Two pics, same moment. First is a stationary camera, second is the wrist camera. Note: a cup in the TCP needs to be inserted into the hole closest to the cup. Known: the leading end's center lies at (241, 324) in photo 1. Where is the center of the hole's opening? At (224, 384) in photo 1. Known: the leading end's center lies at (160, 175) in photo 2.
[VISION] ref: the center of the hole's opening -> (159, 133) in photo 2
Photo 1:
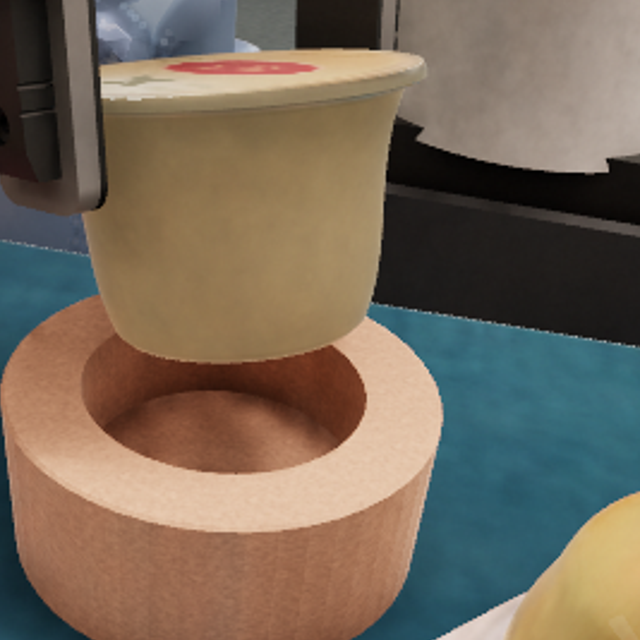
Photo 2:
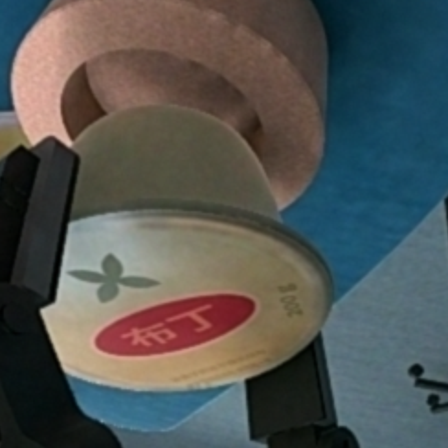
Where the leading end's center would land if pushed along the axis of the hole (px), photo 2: (171, 143)
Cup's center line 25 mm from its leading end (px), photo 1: (233, 204)
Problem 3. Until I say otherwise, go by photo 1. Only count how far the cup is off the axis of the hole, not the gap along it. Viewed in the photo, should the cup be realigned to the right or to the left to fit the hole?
Left
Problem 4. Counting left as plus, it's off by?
-3 mm
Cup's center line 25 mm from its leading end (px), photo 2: (161, 241)
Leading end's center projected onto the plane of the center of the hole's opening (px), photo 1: (237, 375)
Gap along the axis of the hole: 13 mm
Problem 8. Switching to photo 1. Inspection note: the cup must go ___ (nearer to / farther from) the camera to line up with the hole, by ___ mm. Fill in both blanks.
Nearer to, 4 mm
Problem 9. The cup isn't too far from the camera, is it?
Yes, it is.
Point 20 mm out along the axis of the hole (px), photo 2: (141, 183)
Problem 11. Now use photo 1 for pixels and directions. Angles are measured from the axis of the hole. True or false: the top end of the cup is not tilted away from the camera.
False
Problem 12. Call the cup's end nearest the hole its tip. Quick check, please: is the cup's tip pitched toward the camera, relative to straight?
Yes
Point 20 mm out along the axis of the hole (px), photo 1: (229, 304)
